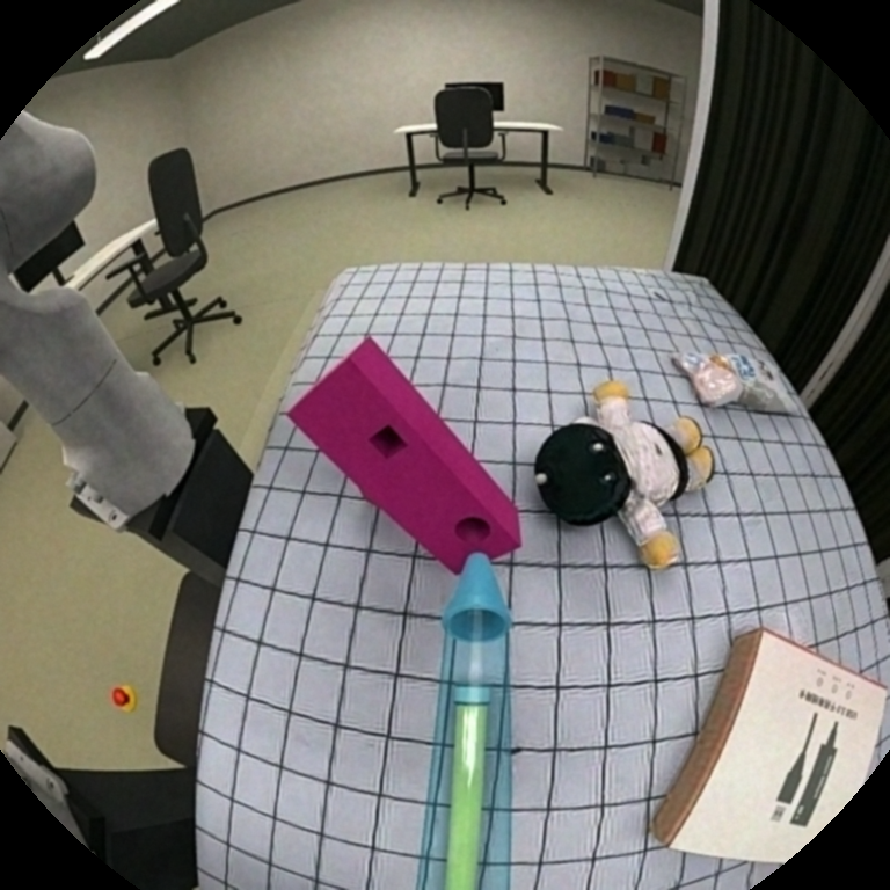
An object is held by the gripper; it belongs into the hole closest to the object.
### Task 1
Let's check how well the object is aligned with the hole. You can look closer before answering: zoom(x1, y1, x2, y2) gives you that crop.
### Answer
zoom(390, 490, 570, 670)
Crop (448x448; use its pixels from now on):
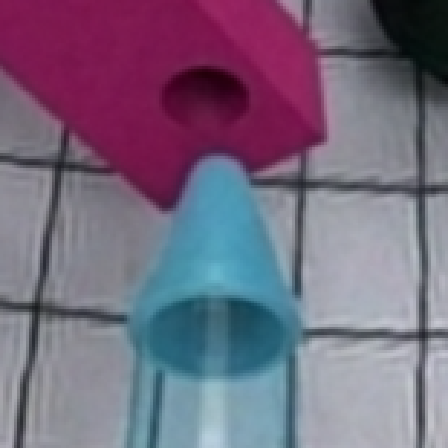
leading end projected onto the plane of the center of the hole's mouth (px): (219, 110)
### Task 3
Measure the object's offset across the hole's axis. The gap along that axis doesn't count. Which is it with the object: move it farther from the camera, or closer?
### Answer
Move it closer to the camera, 3.4 mm.
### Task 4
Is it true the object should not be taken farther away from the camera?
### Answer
Yes
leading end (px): (218, 171)
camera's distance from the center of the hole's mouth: 22.0 cm
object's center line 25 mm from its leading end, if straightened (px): (216, 262)
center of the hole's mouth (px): (204, 100)
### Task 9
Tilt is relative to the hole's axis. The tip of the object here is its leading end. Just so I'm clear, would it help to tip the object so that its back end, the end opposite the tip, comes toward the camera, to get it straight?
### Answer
No
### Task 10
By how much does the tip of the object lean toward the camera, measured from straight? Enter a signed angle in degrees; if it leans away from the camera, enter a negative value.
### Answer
-5°
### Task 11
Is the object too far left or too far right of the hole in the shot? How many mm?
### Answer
Right, 3.4 mm
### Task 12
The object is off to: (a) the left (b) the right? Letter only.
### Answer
b
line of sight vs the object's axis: 44 deg
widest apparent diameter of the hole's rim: 89 px
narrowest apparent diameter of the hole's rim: 63 px
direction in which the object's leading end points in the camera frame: [0.08, -0.44, 0.89]
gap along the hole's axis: 0.0194 m
